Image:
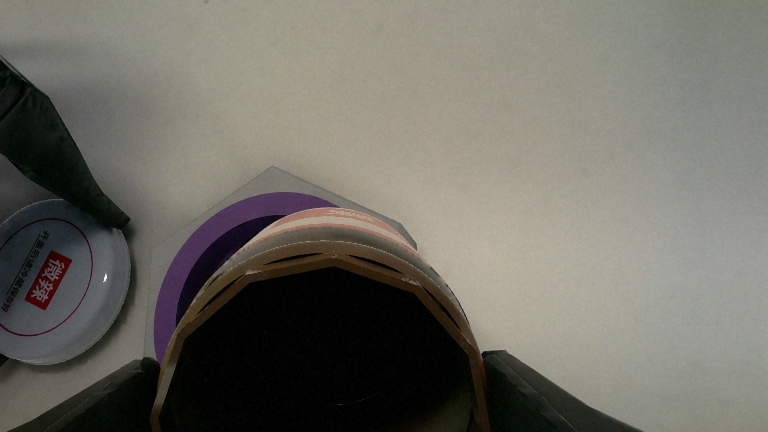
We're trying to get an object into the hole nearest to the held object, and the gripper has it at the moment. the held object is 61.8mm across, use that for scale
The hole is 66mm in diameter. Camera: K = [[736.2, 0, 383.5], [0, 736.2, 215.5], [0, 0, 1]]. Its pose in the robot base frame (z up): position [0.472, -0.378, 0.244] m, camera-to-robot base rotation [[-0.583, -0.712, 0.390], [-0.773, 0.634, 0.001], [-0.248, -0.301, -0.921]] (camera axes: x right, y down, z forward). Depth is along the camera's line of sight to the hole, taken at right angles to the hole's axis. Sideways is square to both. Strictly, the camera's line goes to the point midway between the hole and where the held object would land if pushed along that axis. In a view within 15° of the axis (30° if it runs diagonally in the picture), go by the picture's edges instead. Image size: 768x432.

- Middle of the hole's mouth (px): (268, 312)
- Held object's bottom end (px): (329, 311)
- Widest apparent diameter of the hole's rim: 208 px
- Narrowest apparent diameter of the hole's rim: 185 px
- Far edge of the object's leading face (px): (236, 274)
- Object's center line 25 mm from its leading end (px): (328, 330)
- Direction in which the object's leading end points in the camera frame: [-0.06, -0.07, 1.00]
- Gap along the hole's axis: 14.7 mm
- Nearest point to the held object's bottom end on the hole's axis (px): (249, 303)
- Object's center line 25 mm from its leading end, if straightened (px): (299, 294)
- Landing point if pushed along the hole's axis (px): (344, 320)
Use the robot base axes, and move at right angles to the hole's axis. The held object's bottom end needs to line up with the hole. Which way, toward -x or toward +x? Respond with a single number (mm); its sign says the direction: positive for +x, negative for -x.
18.4
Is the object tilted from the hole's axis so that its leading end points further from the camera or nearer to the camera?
Further
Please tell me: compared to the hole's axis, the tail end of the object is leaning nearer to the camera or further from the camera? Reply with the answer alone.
Nearer
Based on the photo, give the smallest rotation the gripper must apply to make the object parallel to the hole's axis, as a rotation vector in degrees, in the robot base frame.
[0, 28, 0]
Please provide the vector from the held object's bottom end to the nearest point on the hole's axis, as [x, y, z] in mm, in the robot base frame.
[18.4, 18.3, 0.0]
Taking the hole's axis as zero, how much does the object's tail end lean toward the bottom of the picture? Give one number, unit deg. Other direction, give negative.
11
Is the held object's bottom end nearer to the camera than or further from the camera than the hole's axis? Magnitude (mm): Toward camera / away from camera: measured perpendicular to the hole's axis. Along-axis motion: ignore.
24.4 mm nearer
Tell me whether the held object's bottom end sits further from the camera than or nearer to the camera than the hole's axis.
Nearer
